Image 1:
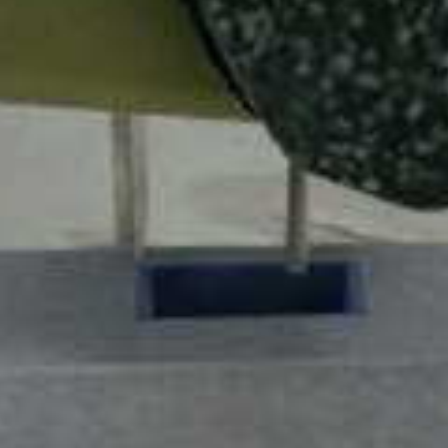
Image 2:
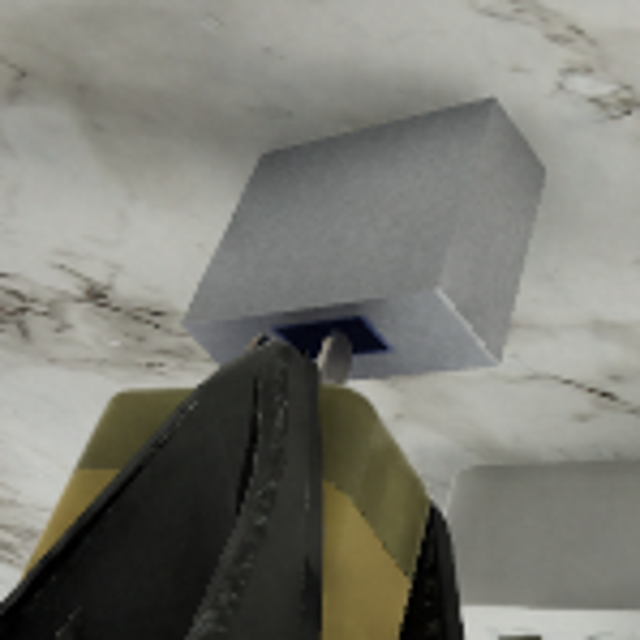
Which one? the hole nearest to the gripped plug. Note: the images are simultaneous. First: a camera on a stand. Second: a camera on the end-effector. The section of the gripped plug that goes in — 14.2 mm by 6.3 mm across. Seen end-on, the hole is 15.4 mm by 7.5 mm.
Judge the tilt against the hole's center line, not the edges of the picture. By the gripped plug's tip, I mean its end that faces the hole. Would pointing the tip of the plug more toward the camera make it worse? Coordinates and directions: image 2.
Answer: No

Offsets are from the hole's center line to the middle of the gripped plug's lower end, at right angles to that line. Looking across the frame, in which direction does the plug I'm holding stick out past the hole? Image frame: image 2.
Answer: To the left.

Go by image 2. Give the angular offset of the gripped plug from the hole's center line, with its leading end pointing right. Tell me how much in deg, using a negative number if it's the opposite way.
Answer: -1

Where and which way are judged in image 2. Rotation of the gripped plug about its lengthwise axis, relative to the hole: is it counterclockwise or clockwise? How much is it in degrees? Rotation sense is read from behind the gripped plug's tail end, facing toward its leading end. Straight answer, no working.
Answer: 8 degrees clockwise

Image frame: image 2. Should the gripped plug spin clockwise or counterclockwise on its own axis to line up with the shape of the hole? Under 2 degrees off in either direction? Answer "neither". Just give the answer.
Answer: counterclockwise

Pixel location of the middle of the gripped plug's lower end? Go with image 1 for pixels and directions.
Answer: (215, 258)

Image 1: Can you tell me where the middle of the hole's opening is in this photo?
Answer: (250, 289)

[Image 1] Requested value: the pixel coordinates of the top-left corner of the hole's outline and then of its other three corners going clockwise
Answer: (150, 267), (346, 263), (354, 313), (146, 318)

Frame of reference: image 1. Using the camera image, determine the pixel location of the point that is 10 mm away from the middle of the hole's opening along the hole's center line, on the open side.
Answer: (247, 172)

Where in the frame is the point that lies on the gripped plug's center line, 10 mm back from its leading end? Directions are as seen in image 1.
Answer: (215, 138)

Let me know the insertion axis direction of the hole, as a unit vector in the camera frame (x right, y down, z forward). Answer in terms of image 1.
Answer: [-0.03, 0.84, 0.54]

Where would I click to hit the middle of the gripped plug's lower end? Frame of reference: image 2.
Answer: (304, 339)

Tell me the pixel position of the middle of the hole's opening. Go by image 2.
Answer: (331, 339)

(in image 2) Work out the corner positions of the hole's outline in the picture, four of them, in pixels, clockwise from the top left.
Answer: (276, 328), (360, 317), (388, 350), (304, 359)

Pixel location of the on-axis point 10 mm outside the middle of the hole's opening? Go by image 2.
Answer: (309, 398)

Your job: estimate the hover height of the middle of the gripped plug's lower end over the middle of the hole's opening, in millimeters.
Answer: 2

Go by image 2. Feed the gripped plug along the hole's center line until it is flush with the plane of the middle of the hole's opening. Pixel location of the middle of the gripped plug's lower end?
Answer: (308, 331)

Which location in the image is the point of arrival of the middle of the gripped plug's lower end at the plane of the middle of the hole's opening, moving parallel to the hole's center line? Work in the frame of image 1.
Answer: (215, 275)

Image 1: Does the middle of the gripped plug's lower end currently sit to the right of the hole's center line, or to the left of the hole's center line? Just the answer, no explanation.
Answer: left

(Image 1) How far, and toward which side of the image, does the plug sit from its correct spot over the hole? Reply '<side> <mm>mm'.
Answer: left 3mm

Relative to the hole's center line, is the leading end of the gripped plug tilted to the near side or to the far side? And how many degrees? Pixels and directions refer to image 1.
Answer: 1 degree to the near side
